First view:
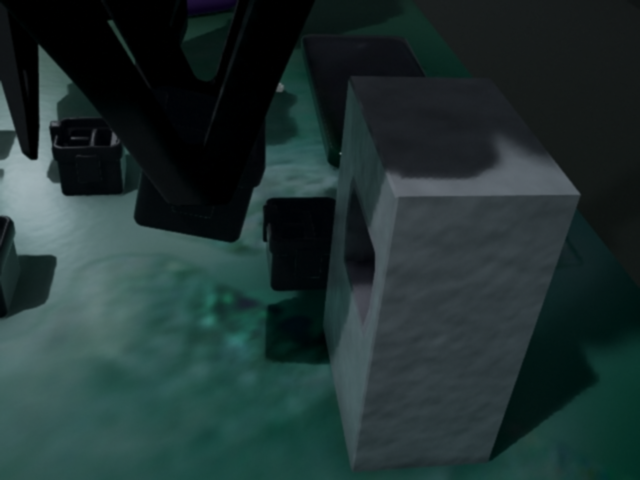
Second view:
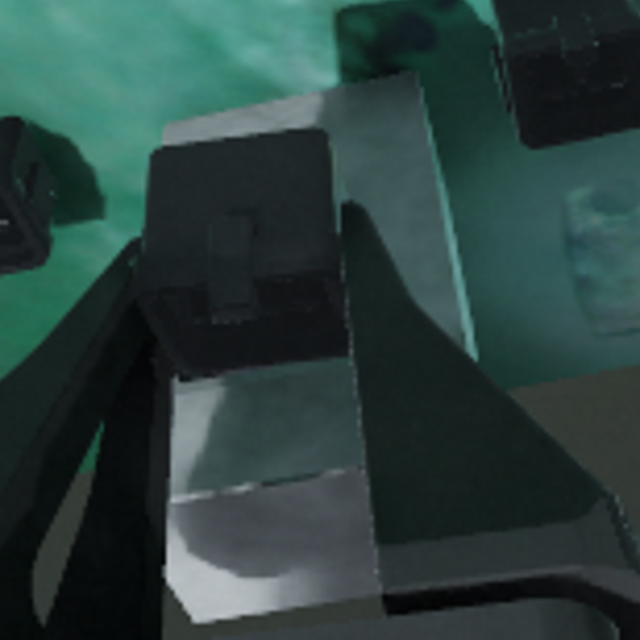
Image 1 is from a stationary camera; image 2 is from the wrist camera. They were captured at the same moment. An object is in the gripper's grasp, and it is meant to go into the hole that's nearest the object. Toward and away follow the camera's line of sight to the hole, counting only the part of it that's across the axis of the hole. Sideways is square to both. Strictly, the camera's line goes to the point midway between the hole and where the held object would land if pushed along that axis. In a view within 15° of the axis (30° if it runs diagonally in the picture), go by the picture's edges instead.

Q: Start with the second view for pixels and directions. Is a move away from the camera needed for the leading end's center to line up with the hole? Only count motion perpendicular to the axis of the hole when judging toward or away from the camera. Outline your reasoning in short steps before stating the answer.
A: The second view: leading end at (272, 297), hole at (259, 312)
The first view: leading end at (256, 175), hole at (358, 256)
Let g be the gap along the axis, d the offset away from the second view's camera, and s the offset to the right in the second view
s ≈ 3.1 mm
In the second view it looks 1.3 mm out along the axis: 0.65 g + 0.76 d - 0.01 s = 1.3
In the first view it looks 25.1 mm out along the axis: 0.98 g + 0.07 d + 0.19 s = 25.1
Solving: g = 26.5 mm, d = -20.9 mm
Answer: Yes
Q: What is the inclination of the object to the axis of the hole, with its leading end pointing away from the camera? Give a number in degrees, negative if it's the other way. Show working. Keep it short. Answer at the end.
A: Leading end at (272, 297)
20 mm back along its center line: (245, 234)
If it were straight, that would be at (237, 211)
The difference has a component of 21.6 px toward the camera
At about 4.93 px/mm, that's 21.6 / 4.93 = 4.4 mm
Its back end leans asin(4.4 / 20) = 13° that way, so its leading end points away from the camera
Answer: 13
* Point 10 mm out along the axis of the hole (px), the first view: (321, 256)
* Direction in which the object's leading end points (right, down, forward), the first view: [0.96, 0.19, 0.22]
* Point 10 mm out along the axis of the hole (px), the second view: (244, 278)
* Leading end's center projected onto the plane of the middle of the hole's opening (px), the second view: (312, 393)
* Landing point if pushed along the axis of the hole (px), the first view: (360, 174)
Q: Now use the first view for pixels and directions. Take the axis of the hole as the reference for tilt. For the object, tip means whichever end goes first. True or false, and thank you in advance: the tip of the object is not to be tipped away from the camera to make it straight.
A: True
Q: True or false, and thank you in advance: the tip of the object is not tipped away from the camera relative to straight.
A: False
